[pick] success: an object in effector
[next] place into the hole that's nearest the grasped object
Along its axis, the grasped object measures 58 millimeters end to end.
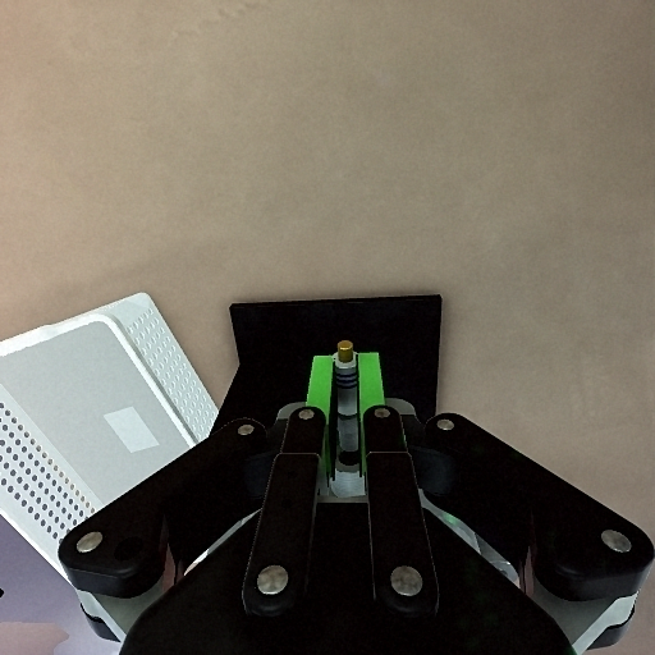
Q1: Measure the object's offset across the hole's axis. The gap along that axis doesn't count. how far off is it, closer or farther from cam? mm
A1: farther, 4.7 mm
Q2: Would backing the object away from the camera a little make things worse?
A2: Yes
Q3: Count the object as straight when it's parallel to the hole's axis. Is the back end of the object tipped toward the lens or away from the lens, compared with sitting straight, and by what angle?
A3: Toward the lens, 8°
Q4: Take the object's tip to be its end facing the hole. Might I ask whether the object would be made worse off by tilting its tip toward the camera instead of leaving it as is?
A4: No
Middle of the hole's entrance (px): (350, 456)
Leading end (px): (350, 444)
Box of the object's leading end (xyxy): [340, 435, 361, 452]
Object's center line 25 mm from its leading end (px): (348, 405)
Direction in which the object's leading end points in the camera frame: [0.07, 0.83, 0.55]
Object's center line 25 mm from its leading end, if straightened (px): (348, 400)
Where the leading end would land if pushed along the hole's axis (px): (351, 449)
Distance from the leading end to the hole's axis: 4.7 mm
